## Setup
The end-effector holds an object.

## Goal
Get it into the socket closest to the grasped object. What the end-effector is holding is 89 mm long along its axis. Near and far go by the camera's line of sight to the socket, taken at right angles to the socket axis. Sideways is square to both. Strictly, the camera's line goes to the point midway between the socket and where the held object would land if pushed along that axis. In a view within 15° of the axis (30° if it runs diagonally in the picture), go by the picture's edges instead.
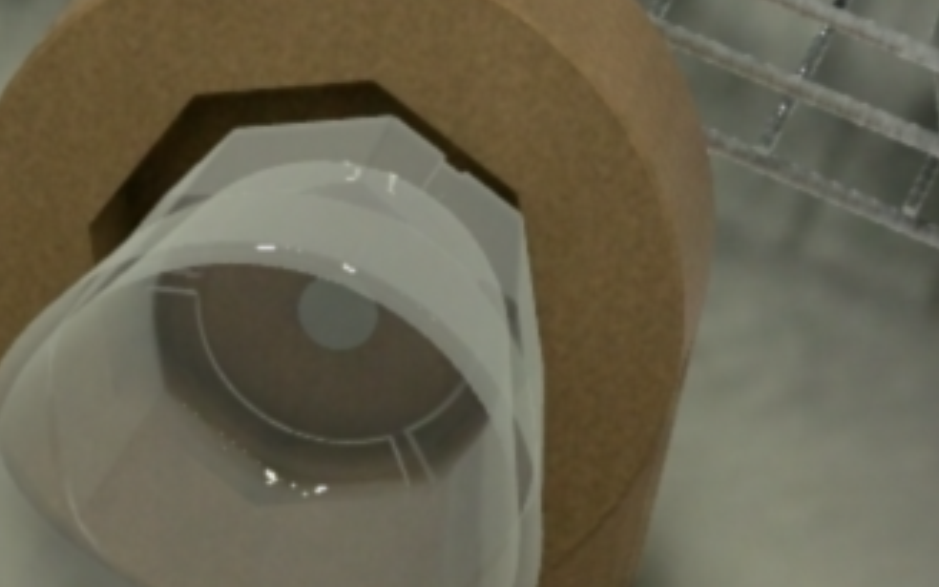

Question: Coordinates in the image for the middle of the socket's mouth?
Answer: (313, 295)
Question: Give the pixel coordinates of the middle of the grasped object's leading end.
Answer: (341, 303)
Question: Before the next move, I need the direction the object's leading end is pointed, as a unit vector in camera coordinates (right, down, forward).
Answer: [0.18, -0.29, 0.94]
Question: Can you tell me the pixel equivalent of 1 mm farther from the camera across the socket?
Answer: 5.8
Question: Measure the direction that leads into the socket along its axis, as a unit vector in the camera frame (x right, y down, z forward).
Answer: [0.20, -0.27, 0.94]
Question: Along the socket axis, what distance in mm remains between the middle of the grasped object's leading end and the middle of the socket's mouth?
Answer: 2.4 mm
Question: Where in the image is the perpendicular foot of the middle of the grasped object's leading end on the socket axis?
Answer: (310, 300)
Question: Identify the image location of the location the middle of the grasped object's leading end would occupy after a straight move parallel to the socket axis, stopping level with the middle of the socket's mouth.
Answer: (344, 298)
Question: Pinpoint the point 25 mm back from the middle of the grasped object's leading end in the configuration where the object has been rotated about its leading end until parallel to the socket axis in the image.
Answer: (314, 357)
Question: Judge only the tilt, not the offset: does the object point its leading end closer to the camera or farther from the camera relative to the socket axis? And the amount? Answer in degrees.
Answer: 1° closer
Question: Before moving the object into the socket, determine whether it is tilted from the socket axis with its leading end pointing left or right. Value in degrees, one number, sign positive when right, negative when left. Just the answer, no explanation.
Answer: -1
